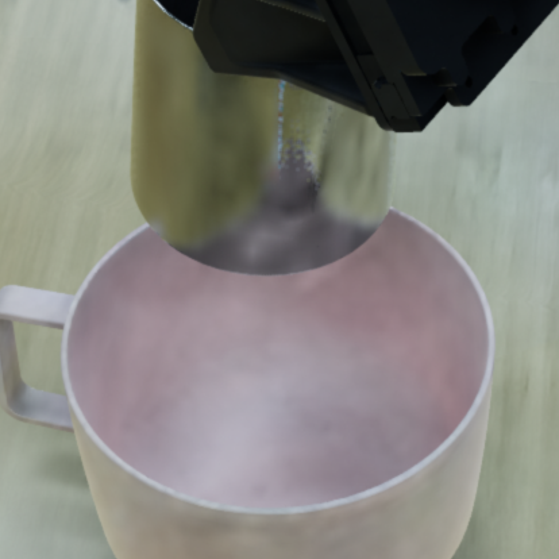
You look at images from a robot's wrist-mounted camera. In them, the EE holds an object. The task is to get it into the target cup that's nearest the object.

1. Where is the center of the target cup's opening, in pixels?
(280, 338)
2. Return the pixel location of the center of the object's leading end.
(263, 179)
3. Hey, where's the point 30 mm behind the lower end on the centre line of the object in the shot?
(265, 106)
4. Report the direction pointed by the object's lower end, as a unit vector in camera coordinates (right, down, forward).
[-0.11, 0.60, 0.79]
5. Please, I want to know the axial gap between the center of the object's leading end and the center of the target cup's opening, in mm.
31 mm
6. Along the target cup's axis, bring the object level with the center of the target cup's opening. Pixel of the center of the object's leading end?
(268, 252)
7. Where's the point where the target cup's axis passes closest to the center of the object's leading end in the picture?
(276, 266)
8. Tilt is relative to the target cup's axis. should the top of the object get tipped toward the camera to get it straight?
no
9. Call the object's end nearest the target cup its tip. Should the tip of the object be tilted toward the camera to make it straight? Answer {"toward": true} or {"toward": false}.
{"toward": true}
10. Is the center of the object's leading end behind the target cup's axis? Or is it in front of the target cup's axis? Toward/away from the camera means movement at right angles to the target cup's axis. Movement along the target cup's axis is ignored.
Behind
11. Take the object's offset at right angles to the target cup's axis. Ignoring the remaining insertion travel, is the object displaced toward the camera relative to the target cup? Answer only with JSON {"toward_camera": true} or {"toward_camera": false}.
{"toward_camera": false}
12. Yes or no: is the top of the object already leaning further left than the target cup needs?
no
